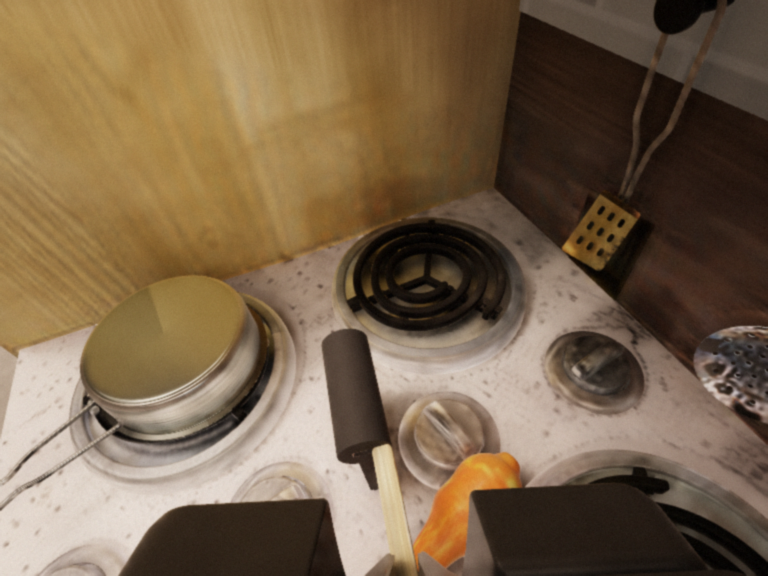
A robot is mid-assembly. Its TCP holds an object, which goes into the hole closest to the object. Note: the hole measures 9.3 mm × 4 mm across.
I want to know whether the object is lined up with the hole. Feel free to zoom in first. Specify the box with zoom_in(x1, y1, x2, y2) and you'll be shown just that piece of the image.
zoom_in(330, 420, 430, 520)
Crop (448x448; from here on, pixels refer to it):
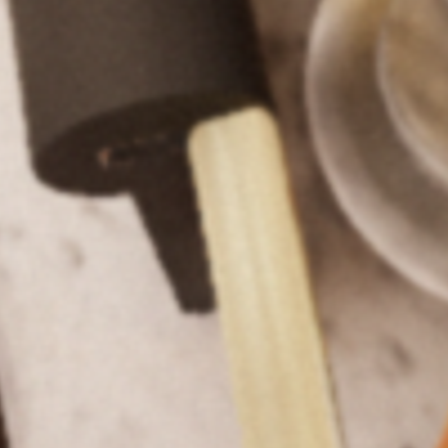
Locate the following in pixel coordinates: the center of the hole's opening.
[156, 146]
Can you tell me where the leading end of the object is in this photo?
[231, 120]
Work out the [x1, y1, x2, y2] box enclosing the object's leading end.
[185, 103, 276, 137]
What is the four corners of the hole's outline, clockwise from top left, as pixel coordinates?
[103, 150], [203, 126], [207, 142], [108, 165]
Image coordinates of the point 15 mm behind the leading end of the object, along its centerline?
[265, 294]
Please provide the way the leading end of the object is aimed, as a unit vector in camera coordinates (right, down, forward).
[-0.20, -0.74, 0.65]
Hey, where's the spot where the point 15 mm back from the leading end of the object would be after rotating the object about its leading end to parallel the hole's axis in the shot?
[267, 293]
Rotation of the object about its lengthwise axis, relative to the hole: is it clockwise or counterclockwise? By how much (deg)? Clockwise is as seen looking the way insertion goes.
8° counterclockwise
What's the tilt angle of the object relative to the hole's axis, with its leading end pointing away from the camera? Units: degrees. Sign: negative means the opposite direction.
0
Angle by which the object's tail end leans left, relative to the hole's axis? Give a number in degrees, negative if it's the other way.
1
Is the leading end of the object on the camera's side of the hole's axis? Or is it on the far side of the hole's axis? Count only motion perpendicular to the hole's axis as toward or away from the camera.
Camera's side
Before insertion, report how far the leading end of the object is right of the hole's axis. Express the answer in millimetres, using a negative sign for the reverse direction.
7.1
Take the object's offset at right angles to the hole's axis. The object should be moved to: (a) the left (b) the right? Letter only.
a
